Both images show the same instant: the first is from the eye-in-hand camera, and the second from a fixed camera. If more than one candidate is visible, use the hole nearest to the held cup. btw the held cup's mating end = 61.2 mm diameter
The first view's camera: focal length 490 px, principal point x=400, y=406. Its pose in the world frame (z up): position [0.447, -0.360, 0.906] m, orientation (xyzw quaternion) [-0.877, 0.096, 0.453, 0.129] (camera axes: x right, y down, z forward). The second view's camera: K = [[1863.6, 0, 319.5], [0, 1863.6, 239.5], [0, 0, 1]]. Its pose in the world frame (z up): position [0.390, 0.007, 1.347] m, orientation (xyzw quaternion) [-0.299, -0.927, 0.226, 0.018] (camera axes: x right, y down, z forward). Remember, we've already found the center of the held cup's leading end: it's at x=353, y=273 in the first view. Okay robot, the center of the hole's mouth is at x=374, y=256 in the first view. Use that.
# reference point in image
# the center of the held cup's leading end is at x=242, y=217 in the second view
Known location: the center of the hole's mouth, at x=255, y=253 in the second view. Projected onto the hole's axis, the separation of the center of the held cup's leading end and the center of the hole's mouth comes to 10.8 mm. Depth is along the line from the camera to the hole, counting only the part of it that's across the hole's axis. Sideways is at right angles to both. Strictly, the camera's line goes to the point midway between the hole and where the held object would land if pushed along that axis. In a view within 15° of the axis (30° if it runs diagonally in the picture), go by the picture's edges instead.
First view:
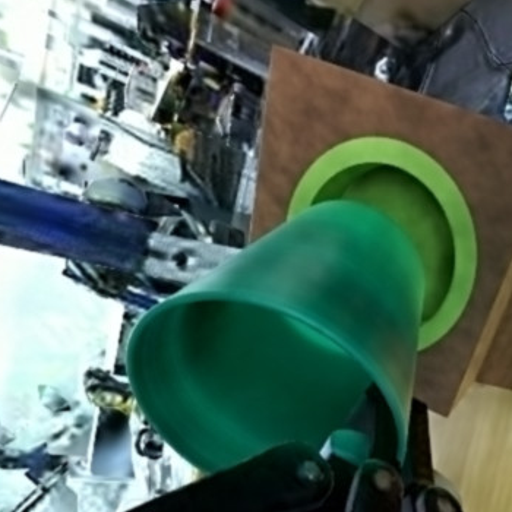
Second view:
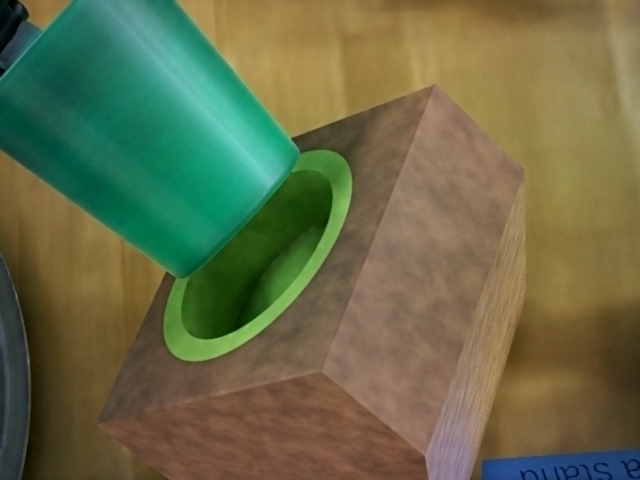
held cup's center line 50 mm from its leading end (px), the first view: x=307, y=349
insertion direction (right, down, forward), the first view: [0.39, -0.39, 0.83]
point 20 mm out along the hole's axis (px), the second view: x=211, y=215
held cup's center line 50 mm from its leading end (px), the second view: x=126, y=108
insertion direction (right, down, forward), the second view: [0.67, 0.58, 0.45]
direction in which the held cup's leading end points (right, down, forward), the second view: [0.72, 0.68, 0.13]
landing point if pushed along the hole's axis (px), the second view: x=265, y=237
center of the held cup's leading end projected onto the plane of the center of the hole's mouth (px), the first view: x=366, y=268
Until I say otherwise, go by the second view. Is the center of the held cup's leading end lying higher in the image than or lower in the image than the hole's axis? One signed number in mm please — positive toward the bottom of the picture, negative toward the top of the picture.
-5.9
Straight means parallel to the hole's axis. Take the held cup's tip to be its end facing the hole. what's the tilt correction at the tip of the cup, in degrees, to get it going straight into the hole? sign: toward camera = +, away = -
-20°
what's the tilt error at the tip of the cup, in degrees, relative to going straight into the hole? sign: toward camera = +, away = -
+20°
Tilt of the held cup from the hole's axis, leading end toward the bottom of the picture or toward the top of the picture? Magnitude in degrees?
down, 3°
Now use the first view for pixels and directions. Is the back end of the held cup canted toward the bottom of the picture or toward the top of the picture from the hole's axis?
down
